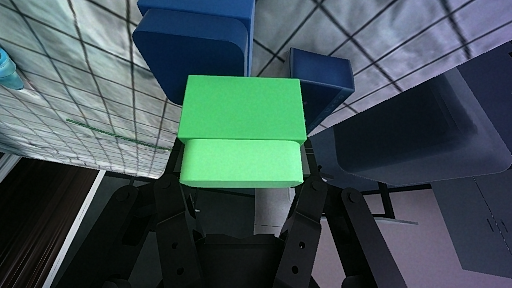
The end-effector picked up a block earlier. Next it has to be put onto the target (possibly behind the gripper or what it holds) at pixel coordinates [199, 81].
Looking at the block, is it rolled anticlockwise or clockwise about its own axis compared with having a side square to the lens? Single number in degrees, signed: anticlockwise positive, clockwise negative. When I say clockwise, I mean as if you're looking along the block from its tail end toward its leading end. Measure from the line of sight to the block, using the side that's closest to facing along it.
1.2
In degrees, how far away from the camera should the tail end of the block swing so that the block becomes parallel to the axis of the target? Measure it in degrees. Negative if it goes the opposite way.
-2.7
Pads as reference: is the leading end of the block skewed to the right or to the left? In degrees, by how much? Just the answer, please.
0.5° left
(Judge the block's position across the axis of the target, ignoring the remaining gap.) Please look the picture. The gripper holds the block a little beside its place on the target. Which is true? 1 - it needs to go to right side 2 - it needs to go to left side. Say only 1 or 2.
2
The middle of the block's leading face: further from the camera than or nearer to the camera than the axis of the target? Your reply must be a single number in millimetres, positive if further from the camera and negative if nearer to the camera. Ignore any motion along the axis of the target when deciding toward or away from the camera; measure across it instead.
6.9
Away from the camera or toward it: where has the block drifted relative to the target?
Away from it
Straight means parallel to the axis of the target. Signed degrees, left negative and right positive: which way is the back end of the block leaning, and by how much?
+5.7°
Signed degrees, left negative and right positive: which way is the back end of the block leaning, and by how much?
+5.7°
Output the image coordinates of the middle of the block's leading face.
(245, 107)
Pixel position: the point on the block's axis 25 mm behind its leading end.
(244, 139)
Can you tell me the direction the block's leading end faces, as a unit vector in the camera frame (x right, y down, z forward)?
[0.00, -0.93, 0.36]
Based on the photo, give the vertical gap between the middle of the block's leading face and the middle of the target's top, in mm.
6.4
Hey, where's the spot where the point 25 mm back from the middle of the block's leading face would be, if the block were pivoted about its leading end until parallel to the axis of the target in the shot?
(241, 138)
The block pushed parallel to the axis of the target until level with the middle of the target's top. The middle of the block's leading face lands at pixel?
(246, 101)
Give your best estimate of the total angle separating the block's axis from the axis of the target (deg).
6.4
